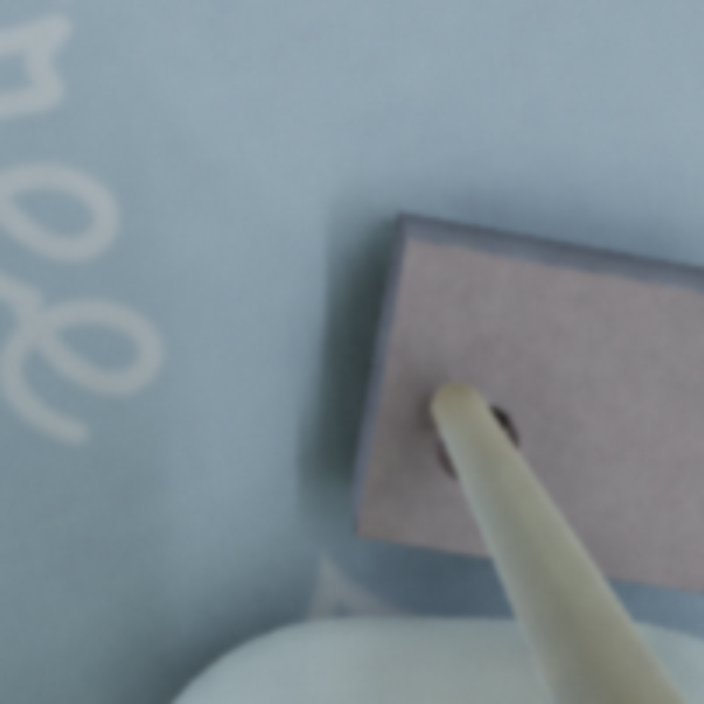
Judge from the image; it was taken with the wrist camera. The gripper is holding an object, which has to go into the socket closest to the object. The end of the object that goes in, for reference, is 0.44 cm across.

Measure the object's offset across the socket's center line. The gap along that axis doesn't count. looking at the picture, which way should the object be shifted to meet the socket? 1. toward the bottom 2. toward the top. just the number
1
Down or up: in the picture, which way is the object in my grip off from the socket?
up
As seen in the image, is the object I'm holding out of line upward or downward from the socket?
upward
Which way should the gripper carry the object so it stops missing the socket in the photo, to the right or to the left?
It should carry it to the right.
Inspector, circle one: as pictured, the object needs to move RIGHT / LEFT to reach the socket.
Right
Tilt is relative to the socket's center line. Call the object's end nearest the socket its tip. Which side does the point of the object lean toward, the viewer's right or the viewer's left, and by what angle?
The viewer's left, 2°
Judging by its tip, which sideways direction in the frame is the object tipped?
Left
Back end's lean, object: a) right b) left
a
